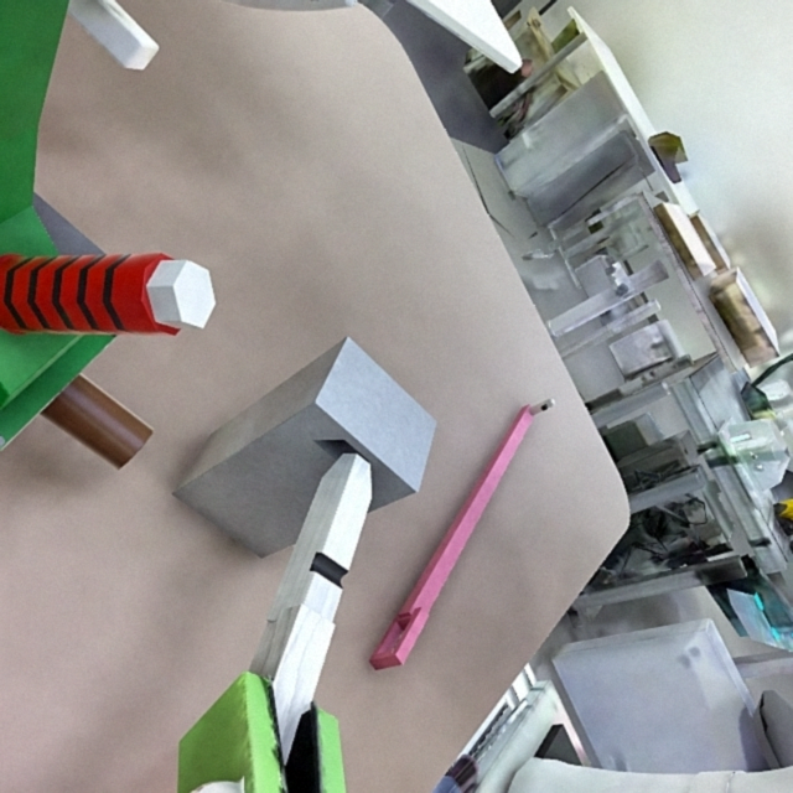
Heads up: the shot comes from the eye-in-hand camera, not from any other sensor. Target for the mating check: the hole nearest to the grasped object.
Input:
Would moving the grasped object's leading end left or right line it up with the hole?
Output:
left

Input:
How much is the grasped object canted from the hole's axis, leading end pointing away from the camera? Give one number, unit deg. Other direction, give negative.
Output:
-3

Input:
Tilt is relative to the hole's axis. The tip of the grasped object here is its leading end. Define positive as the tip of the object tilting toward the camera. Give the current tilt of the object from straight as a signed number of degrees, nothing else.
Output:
3

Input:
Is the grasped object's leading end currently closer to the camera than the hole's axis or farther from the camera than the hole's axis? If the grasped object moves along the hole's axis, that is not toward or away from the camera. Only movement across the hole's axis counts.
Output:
closer
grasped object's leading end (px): [357, 458]
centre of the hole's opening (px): [341, 451]
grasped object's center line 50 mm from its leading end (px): [307, 599]
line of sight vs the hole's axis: 50 degrees
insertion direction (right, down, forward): [0.23, -0.65, 0.72]
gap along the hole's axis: 2.0 mm
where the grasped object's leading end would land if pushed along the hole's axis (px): [358, 454]
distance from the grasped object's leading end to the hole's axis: 6.1 mm
